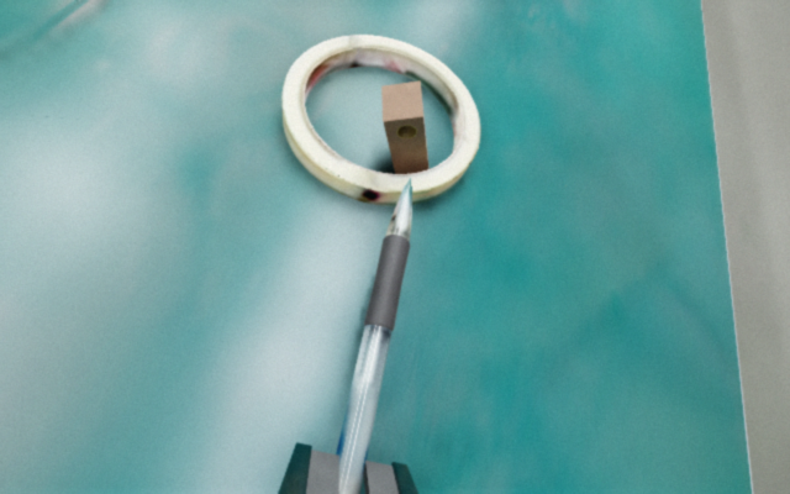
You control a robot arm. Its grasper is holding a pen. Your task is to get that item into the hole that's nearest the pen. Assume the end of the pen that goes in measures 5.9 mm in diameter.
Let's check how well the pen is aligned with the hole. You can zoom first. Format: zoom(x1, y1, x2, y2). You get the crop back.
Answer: zoom(300, 80, 490, 270)
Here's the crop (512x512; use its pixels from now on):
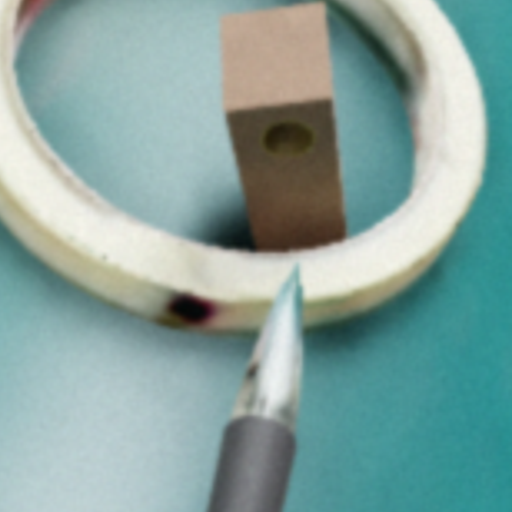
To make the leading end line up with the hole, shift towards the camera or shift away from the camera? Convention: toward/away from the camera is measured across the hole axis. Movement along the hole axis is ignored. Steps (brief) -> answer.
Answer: Leading end at x=297, y=263, hole at x=288, y=139
Gap along the axis ≈ 23.8 mm
Pushed straight in, it lands at x=288, y=127
Its miss has a component of 12.1 px towards the camera
Scale that way ≈ 4.62 px/mm
Offset = 12.1 / 4.62 = 2.6 mm
So: Away
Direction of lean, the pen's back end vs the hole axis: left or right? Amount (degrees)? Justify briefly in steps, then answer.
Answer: Leading end at x=297, y=263
30 mm back along its center line: x=255, y=459
If it were straight, that would be at x=310, y=463
The difference has a component of 54.1 px left
At about 7.99 px/mm, that's 54.1 / 7.99 = 6.8 mm
Its back end leans asin(6.8 / 30) = 13° that way, so its leading end points right
So: 13° left
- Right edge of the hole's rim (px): x=313, y=137
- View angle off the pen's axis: 55°
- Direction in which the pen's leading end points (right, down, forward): [0.19, -0.89, 0.42]
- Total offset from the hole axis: 2.6 mm
